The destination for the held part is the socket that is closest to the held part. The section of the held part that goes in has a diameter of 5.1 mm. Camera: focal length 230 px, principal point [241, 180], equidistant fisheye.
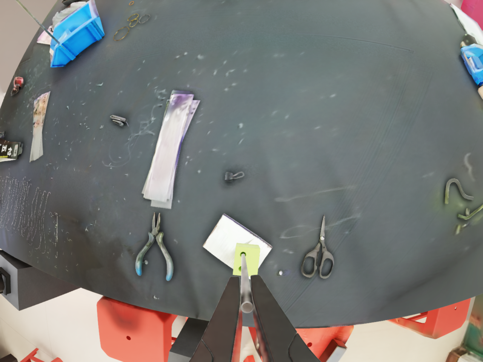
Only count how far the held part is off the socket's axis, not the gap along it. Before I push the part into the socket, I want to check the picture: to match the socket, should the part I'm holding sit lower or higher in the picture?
lower

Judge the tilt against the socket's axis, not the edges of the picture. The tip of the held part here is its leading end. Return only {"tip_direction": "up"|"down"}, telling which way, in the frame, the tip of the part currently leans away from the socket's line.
{"tip_direction": "down"}

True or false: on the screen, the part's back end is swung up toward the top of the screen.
True

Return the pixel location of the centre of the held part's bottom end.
[243, 255]

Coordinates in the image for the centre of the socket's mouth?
[243, 254]

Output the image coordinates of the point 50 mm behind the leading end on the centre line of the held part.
[243, 259]

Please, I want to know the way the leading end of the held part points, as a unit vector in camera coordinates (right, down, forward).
[0.00, 0.23, 0.97]

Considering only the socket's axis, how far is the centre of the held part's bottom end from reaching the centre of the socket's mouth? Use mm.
Hard to tell from nearly end-on: about 0 to 34 mm. A side view would help.

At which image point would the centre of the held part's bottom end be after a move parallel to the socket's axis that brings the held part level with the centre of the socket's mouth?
[243, 252]

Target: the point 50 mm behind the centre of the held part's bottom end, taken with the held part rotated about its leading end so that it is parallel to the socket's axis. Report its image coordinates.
[243, 262]
